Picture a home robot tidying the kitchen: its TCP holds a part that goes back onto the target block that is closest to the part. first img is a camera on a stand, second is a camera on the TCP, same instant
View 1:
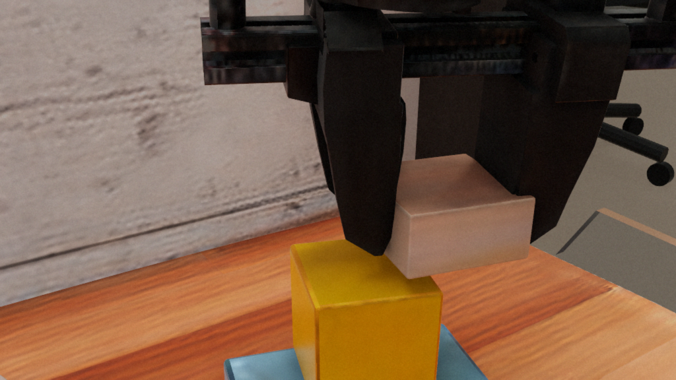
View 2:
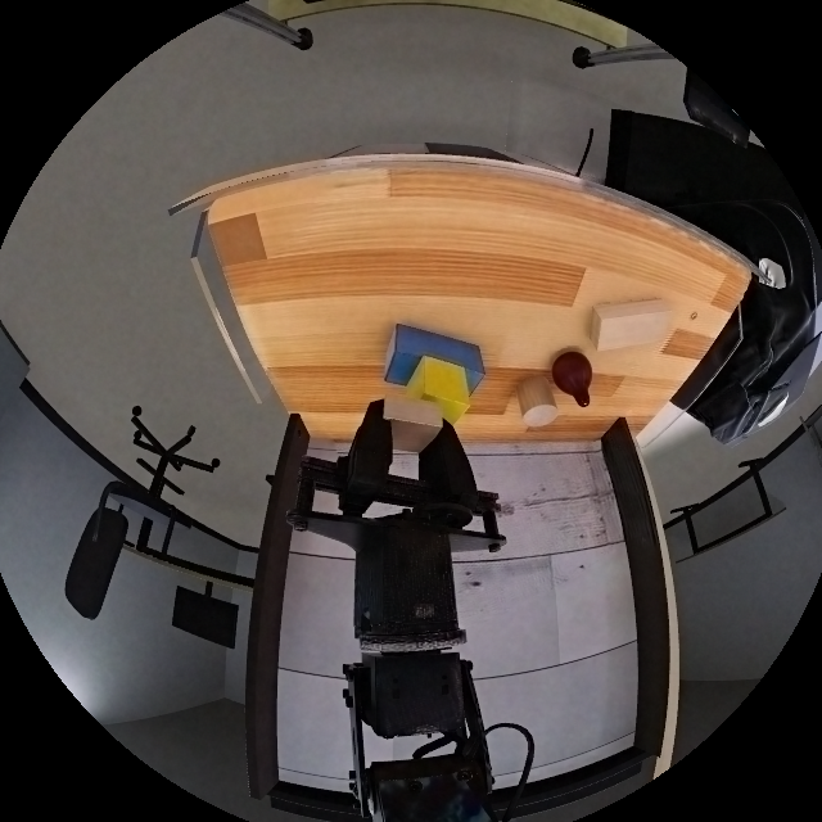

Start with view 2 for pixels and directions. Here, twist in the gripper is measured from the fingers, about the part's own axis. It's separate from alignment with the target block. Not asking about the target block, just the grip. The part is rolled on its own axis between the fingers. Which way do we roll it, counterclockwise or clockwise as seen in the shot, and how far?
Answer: Clockwise, 9°
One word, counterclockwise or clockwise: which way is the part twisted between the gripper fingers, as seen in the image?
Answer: counterclockwise
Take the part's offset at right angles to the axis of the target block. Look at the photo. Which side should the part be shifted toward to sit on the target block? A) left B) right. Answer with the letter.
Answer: B
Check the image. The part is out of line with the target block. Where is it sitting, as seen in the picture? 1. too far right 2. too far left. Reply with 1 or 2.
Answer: 2
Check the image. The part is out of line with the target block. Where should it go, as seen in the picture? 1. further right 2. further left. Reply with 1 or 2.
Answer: 1
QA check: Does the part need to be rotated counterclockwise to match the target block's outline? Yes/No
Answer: No
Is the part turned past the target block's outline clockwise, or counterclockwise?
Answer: counterclockwise
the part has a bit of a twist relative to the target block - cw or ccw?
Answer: ccw
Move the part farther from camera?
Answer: Yes
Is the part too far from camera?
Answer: No
